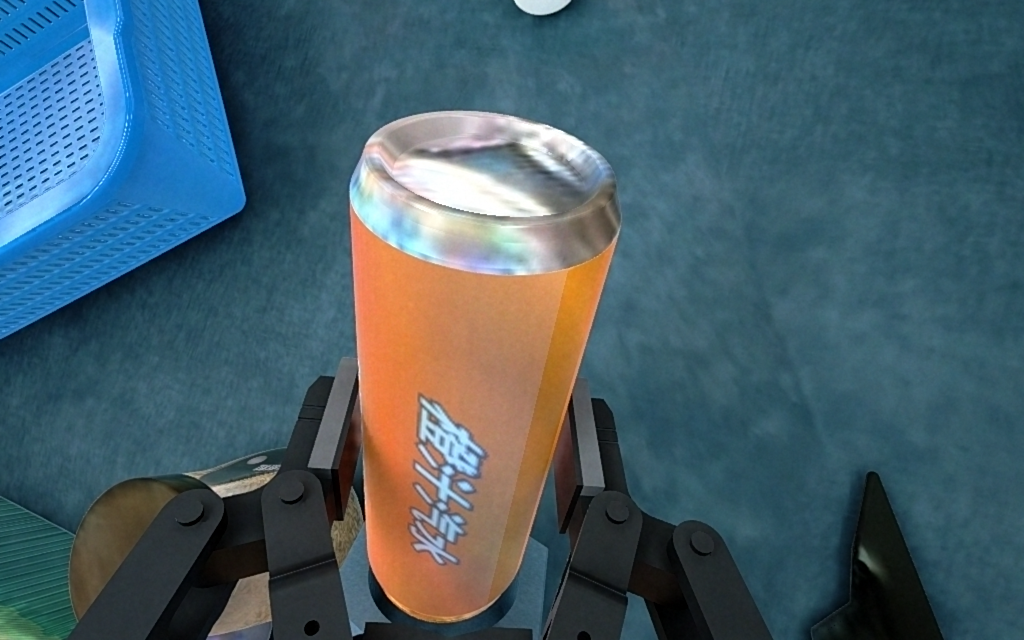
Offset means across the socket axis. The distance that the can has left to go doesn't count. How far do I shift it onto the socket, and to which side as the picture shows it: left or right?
1 mm to the right
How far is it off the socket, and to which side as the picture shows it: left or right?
1 mm to the left
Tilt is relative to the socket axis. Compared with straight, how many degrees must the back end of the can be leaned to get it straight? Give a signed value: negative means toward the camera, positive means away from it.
+16°
